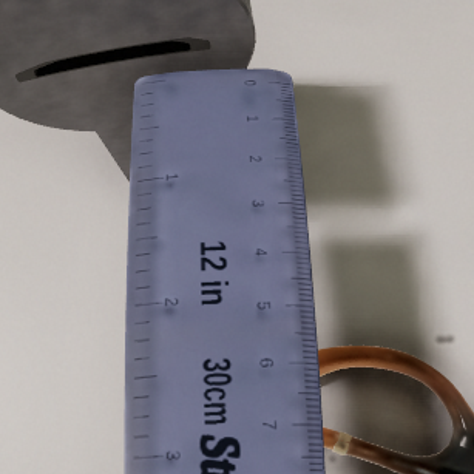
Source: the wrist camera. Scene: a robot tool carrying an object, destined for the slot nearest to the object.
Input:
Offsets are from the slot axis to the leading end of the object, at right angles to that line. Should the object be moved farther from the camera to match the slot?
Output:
Yes
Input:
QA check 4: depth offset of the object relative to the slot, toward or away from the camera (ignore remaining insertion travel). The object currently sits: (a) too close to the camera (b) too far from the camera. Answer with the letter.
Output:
a
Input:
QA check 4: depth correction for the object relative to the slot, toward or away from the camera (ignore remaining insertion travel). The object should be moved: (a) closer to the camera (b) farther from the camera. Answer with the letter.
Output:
b
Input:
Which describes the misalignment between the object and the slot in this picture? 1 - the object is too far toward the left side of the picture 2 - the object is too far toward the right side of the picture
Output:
2
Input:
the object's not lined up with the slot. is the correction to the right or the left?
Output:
to the left
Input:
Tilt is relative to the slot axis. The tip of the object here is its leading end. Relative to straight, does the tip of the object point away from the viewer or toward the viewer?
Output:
away
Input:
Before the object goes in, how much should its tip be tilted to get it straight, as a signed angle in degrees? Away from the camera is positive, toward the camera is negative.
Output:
-6°
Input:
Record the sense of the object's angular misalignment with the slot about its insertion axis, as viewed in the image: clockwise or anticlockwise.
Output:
clockwise
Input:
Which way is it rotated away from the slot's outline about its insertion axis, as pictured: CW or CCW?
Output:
CW
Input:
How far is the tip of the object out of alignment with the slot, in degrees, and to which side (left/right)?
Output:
4 degrees, right
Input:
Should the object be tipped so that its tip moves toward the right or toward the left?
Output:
Its tip should move toward the left.
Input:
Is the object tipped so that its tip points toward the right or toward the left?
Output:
Its tip points toward the right.
